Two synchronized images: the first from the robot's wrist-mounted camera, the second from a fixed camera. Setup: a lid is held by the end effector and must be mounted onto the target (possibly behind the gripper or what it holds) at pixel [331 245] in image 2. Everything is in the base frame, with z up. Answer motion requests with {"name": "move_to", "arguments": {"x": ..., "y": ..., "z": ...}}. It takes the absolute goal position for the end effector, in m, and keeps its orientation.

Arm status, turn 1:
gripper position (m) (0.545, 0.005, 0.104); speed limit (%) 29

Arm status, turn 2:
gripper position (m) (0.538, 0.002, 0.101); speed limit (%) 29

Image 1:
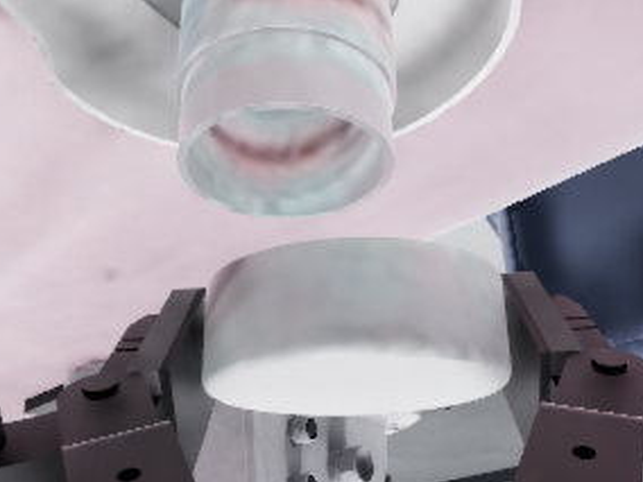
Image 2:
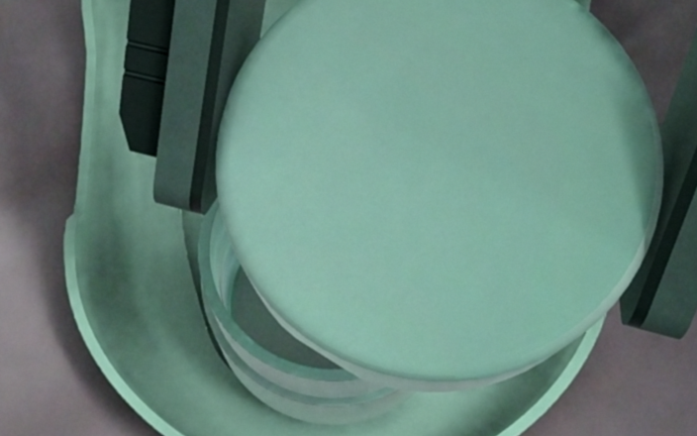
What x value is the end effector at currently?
0.538
